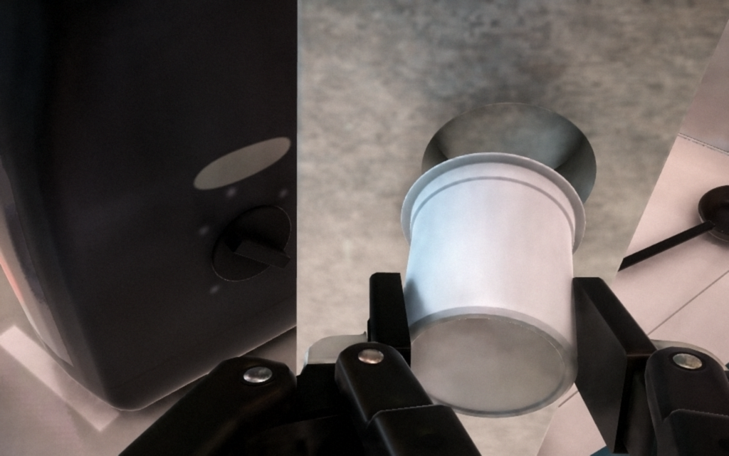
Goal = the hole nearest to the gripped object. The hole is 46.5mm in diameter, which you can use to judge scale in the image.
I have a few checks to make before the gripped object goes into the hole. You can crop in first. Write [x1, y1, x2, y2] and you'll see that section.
[279, 6, 729, 456]
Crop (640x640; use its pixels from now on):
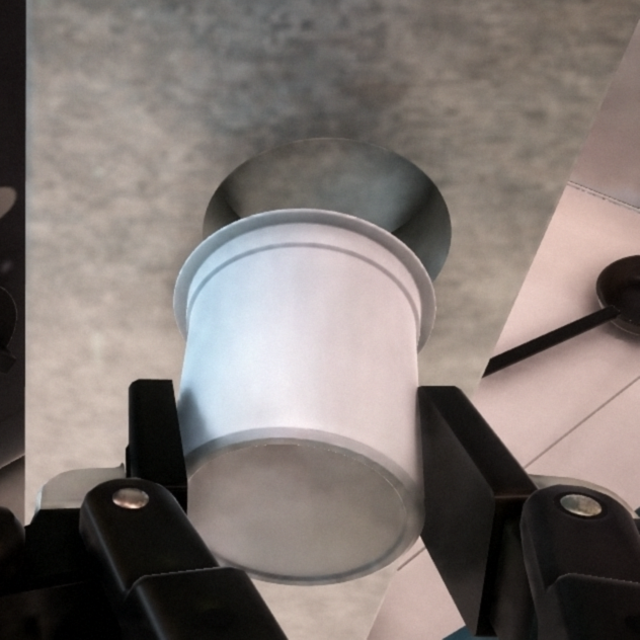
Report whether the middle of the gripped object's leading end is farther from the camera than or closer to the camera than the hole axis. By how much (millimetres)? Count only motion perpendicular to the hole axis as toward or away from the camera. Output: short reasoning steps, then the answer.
Leading end at x=301, y=306, hole at x=324, y=240
Gap along the axis ≈ 19.4 mm
Pushed straight in, it lands at x=304, y=237
Its miss has a component of 1.8 px closer to the camera
Scale that way ≈ 4.08 px/mm
Offset = 1.8 / 4.08 = 0.4 mm
Answer: 0.4 mm closer
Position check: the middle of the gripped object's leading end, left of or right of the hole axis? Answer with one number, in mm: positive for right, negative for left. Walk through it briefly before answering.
Leading end at x=301, y=306, hole at x=324, y=240
Gap along the axis ≈ 19.4 mm
Pushed straight in, it lands at x=304, y=237
Its miss has a component of 19.4 px left
Scale that way ≈ 5.32 px/mm
Offset = 19.4 / 5.32 = 3.6 mm
Answer: -3.6
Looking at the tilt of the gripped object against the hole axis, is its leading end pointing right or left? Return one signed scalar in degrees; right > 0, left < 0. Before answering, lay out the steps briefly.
Leading end at x=301, y=306
30 mm back along its center line: x=295, y=435
If it were straight, that would be at x=296, y=434
The difference has a component of 1.2 px left
At about 6.41 px/mm, that's 1.2 / 6.41 = 0.2 mm
Its rear end leans asin(0.2 / 30) = 0° that way
Answer: 0
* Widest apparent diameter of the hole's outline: 249 px
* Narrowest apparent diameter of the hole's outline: 190 px
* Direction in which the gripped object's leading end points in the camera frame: [0.15, -0.68, 0.71]
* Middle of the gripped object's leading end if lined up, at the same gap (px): x=322, y=309
